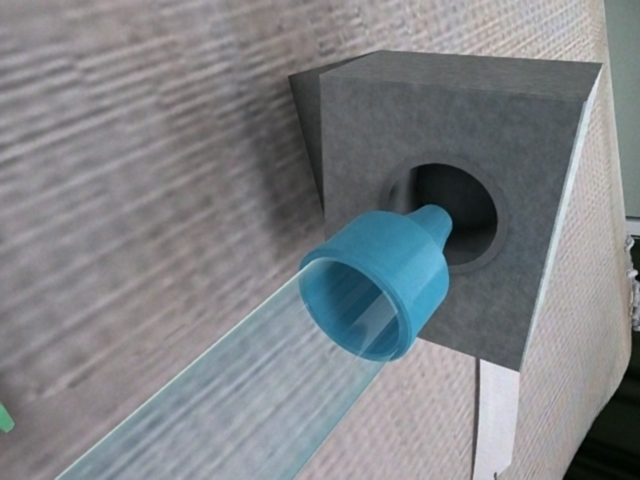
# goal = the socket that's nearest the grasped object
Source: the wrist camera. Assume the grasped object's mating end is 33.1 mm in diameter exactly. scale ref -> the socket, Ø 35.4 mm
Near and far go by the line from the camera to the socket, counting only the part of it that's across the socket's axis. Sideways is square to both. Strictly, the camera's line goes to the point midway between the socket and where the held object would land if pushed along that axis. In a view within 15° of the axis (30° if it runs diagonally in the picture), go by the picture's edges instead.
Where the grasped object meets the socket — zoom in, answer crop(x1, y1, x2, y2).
crop(170, 60, 540, 430)
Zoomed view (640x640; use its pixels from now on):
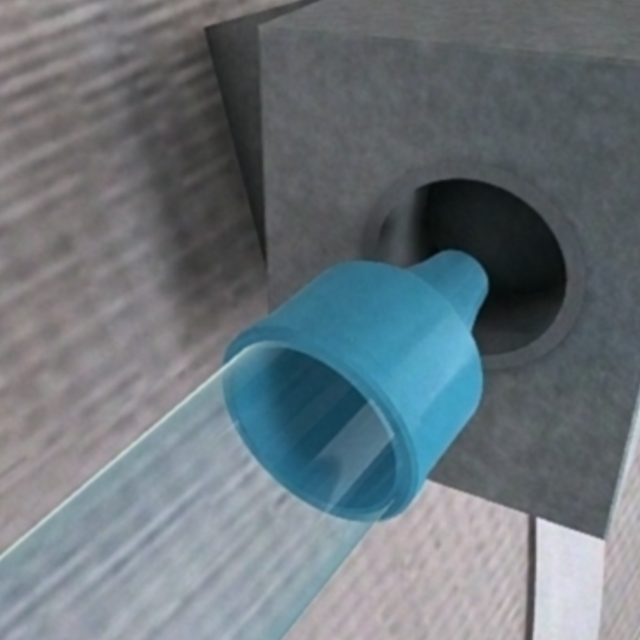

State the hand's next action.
Swing the grasped object's tail end 3.9 degrees right and 7.8 degrees to the near side, pivoting on its leading end. Then slide it straight in.
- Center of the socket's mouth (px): (465,271)
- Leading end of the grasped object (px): (460,276)
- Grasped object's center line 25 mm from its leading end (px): (390,348)
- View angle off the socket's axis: 31.8 degrees
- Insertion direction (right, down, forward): [0.51, -0.46, 0.73]
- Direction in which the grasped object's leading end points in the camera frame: [0.61, -0.50, 0.62]
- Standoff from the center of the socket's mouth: 1.7 mm
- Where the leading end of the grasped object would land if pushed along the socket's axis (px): (463,272)
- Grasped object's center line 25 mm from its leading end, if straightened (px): (408,343)
